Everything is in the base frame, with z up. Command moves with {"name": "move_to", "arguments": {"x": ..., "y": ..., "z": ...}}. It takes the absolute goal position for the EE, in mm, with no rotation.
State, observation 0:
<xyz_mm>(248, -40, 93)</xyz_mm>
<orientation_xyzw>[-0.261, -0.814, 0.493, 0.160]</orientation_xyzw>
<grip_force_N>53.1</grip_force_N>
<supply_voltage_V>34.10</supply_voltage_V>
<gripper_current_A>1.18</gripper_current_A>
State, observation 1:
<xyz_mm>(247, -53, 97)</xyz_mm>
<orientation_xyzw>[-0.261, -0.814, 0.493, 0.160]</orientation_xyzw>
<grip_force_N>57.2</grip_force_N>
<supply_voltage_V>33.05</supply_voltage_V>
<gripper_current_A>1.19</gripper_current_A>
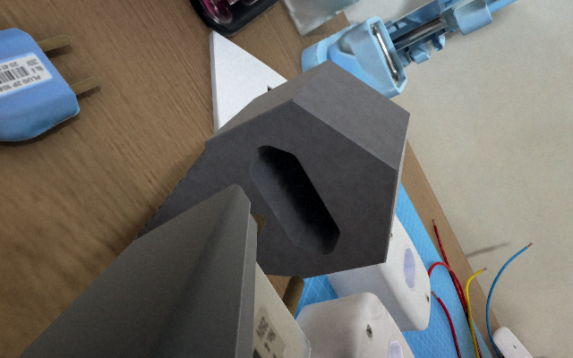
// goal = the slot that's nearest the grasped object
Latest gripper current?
1.19 A
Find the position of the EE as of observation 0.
(248, -40, 93)
